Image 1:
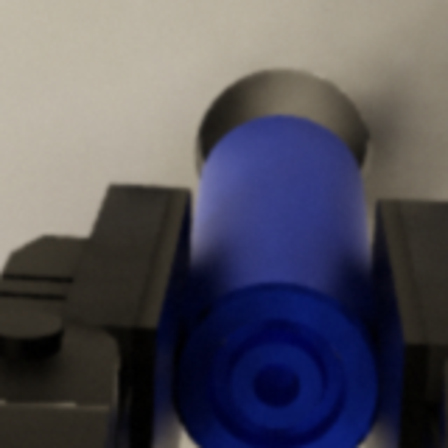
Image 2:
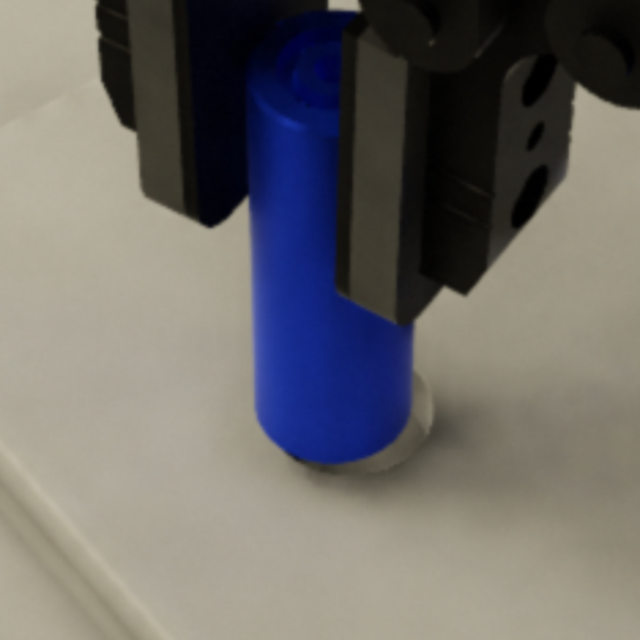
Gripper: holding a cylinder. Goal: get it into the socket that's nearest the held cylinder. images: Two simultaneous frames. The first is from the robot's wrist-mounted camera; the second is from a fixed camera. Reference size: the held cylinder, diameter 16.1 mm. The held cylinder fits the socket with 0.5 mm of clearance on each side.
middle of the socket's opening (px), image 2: (349, 408)
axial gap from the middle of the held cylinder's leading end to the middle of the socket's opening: 3.7 mm
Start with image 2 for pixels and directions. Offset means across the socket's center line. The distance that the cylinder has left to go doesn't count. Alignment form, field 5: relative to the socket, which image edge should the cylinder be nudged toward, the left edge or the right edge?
Right edge
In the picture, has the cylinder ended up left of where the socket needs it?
Yes
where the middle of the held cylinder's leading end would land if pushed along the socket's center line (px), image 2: (332, 426)
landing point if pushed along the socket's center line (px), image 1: (281, 183)
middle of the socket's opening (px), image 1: (283, 154)
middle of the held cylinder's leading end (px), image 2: (333, 403)
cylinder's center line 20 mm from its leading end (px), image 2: (333, 276)
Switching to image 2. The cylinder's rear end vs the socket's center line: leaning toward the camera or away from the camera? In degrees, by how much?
toward, 1 deg
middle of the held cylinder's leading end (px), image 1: (281, 193)
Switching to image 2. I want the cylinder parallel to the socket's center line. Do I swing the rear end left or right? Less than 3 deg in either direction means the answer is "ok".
ok
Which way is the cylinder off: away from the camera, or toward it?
toward
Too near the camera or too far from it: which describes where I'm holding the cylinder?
Too near the camera.
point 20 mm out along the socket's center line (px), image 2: (352, 279)
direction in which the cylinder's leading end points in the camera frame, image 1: [0.08, -0.23, 0.97]
